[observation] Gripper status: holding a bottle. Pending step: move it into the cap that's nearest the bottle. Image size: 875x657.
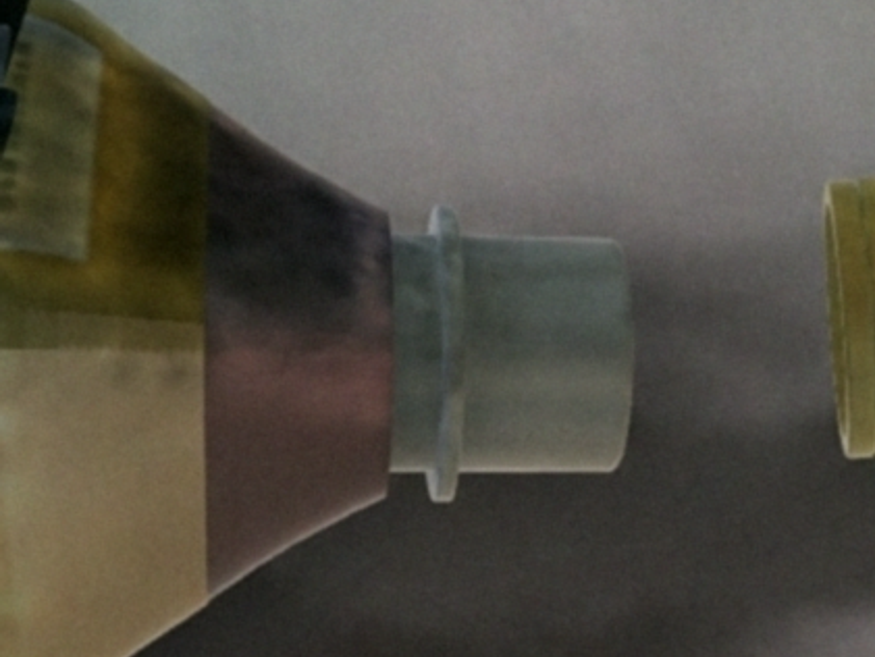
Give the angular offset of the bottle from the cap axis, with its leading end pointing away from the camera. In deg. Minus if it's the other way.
12
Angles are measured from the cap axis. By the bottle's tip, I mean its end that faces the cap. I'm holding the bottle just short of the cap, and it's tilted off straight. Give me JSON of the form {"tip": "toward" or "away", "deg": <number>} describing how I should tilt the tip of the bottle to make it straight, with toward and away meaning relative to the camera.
{"tip": "toward", "deg": 12}
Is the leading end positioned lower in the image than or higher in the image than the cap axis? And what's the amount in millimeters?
2.1 mm lower
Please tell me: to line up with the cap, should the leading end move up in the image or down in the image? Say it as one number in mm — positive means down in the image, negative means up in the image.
-2.1
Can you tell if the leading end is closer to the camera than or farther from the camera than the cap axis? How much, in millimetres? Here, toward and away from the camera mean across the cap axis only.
Unclear from this view: probably between 2.0 mm closer and 16.0 mm farther. I'd look again from closer, or from another side.
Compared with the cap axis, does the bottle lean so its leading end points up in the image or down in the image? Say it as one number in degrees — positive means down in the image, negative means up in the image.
5
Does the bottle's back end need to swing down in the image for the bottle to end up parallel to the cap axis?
Yes
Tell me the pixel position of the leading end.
(615, 355)
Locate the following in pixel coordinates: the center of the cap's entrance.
(835, 320)
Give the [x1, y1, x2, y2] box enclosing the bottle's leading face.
[597, 238, 634, 471]
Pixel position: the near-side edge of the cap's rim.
(842, 319)
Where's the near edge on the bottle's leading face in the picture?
(634, 356)
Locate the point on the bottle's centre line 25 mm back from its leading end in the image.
(384, 353)
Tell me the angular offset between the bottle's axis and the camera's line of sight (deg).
81
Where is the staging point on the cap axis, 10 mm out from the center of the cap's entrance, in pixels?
(744, 326)
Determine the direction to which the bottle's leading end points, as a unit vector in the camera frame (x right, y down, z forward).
[0.97, 0.00, 0.24]
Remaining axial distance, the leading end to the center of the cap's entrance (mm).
24.4 mm
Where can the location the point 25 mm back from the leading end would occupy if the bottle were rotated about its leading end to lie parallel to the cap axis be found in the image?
(387, 372)
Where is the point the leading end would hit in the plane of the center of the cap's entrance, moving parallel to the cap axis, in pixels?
(836, 338)
